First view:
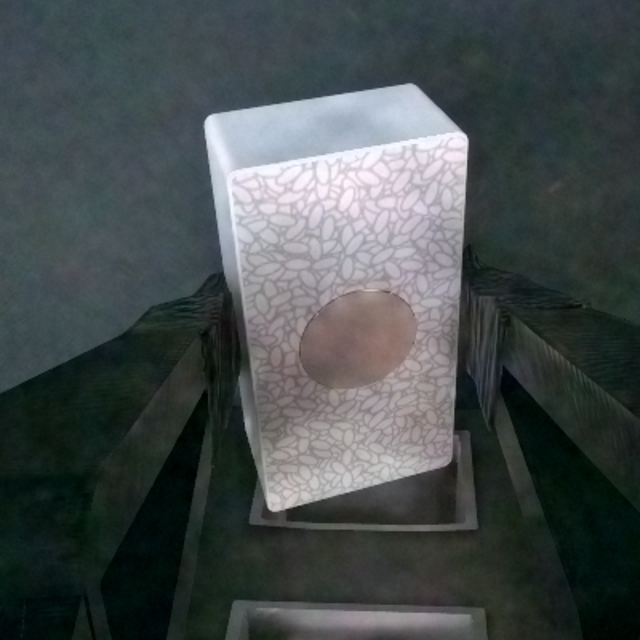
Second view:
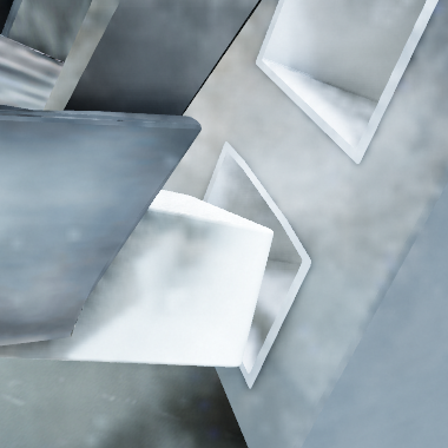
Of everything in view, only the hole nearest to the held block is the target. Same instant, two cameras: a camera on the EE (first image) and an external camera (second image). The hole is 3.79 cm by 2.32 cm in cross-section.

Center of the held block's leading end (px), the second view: (215, 271)
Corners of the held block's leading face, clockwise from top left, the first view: (246, 435), (413, 394), (452, 465), (269, 515)

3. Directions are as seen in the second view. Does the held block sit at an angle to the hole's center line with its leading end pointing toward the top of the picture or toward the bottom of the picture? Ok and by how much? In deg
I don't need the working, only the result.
Down, 1°

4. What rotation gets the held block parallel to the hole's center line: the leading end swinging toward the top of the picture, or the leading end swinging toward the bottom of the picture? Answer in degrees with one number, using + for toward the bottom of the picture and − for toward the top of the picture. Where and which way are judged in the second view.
-1
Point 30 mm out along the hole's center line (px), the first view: (360, 356)
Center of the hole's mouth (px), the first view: (365, 476)
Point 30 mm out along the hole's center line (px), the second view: (54, 224)
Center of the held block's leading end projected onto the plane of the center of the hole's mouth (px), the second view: (239, 274)
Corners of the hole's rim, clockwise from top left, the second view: (228, 147), (304, 256), (248, 374), (189, 247)

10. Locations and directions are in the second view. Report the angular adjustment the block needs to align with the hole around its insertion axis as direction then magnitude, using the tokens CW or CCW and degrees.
CW 21
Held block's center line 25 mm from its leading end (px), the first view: (341, 351)

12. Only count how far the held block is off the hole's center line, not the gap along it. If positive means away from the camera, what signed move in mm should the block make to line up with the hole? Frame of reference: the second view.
+2 mm

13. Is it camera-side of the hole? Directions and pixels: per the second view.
Yes.

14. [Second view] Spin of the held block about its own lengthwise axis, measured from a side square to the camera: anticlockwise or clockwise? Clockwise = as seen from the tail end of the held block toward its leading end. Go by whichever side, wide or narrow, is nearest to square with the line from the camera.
Clockwise
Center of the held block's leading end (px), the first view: (346, 450)
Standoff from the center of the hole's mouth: 4 mm
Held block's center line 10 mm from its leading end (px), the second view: (158, 262)
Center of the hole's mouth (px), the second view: (237, 251)
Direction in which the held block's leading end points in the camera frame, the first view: [0.03, 0.85, 0.53]
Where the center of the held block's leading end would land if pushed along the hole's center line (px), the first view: (347, 466)

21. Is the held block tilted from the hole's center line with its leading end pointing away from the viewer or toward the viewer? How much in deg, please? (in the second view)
Away, 1°

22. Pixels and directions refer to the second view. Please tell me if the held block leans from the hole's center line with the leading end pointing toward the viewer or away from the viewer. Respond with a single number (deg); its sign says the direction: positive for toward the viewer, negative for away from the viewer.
-1

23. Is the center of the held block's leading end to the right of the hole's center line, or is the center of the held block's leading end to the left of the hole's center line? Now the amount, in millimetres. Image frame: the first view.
Left, 3 mm
